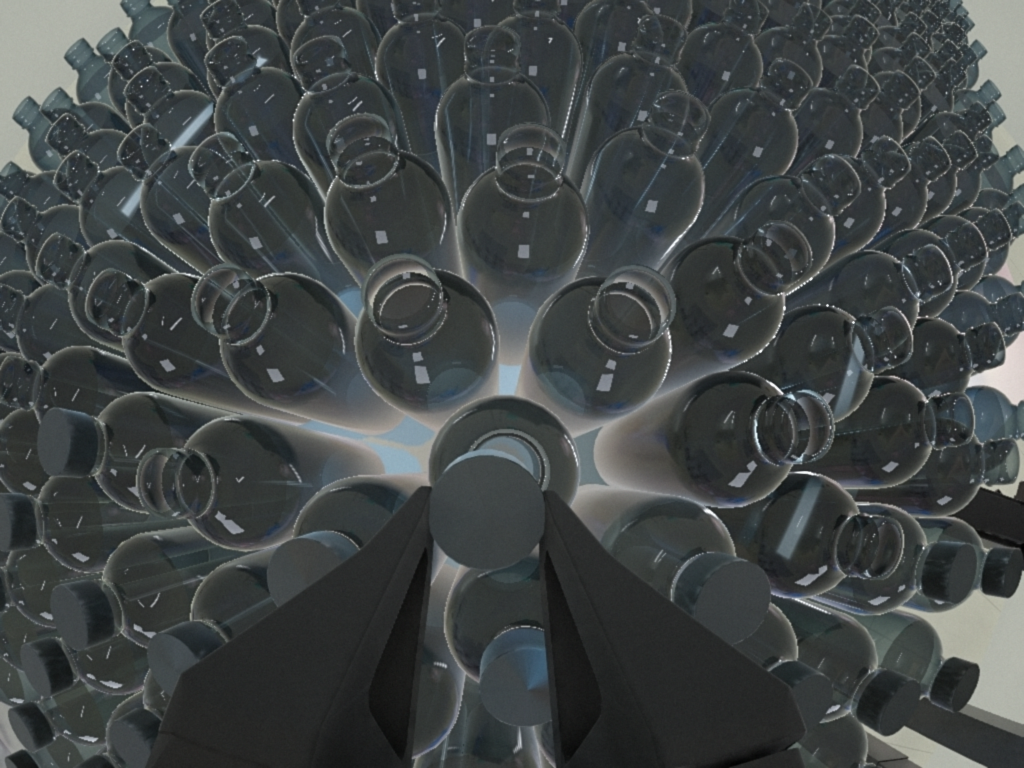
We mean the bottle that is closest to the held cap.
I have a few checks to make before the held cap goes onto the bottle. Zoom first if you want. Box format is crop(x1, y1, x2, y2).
crop(340, 360, 600, 620)
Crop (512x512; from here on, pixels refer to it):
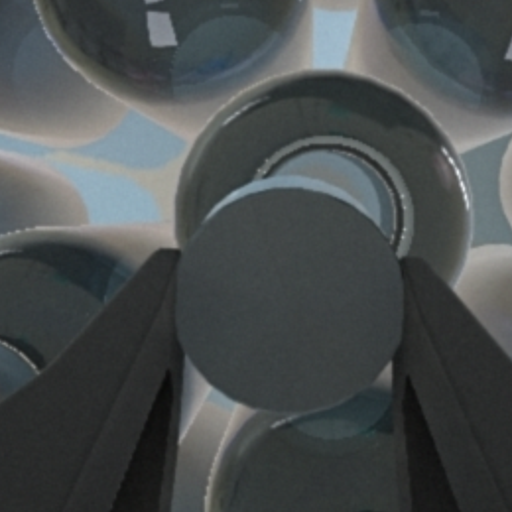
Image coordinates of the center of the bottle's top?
(328, 220)
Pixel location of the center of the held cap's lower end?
(289, 277)
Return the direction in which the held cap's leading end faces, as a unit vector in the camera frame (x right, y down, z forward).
[-0.05, 0.06, 1.00]
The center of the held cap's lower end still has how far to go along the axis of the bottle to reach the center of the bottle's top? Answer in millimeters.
Can't tell exactly when looking along the axis: probably 0 to 12 mm. A side view would settle it.
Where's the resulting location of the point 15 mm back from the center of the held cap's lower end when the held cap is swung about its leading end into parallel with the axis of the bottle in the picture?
(287, 287)
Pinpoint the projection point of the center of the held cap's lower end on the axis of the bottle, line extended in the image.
(329, 220)
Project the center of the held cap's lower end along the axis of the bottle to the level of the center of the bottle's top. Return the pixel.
(290, 275)
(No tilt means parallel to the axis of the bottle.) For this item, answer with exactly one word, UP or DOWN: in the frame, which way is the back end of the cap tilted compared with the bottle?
DOWN
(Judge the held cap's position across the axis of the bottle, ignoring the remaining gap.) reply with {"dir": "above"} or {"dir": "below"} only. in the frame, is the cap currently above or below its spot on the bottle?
{"dir": "below"}
